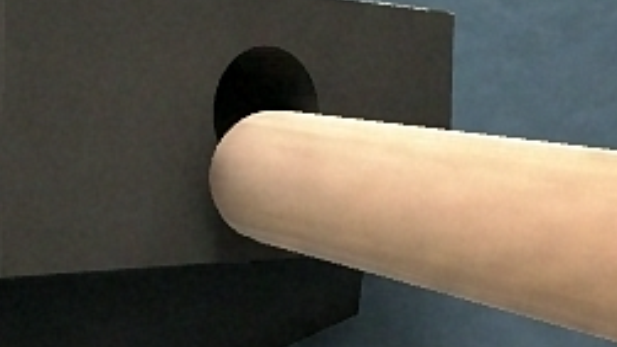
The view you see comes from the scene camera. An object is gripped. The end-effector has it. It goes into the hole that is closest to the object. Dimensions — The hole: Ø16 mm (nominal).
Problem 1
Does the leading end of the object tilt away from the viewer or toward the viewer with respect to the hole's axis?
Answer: Away
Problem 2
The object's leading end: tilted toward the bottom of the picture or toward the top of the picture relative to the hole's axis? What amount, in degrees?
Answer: Up, 4 deg
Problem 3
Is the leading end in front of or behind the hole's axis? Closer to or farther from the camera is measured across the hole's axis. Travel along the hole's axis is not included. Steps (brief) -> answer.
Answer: Leading end at (259, 173), hole at (268, 113)
Gap along the axis ≈ 2.5 mm
Pushed straight in, it lands at (245, 172)
Its miss has a component of 21.1 px toward the viewer
Scale that way ≈ 6.71 px/mm
Offset = 21.1 / 6.71 = 3.1 mm
Answer: In front
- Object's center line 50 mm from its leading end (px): (565, 236)
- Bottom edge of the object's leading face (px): (255, 234)
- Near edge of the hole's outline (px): (212, 110)
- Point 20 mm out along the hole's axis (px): (391, 115)
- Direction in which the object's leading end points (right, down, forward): [-0.60, -0.10, 0.79]
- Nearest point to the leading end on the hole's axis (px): (282, 114)
